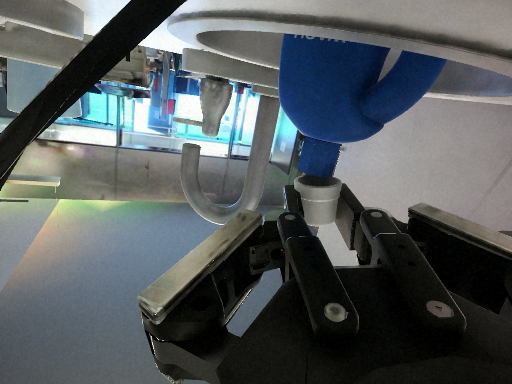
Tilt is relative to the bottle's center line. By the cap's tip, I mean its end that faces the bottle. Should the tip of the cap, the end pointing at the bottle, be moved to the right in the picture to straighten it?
Yes
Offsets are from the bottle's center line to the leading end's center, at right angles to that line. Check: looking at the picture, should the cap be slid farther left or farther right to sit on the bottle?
Farther left
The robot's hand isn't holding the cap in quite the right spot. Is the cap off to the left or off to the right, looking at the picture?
It's off to the right.
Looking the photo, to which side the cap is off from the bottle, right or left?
Right
